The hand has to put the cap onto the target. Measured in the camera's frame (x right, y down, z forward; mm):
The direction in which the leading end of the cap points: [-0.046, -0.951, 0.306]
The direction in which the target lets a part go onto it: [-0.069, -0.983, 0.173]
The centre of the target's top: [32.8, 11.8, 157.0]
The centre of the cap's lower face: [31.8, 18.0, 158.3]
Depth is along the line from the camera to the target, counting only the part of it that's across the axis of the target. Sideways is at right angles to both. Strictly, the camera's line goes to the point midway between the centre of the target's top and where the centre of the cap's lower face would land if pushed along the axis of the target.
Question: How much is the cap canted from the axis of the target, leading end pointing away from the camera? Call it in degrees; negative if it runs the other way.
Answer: 8
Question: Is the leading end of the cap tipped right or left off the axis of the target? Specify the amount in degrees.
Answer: 0 deg
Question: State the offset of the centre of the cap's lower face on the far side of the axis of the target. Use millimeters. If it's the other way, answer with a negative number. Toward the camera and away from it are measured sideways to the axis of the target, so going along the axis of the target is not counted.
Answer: 2.0
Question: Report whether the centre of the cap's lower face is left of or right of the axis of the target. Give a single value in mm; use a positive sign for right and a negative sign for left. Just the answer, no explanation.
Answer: -1.9
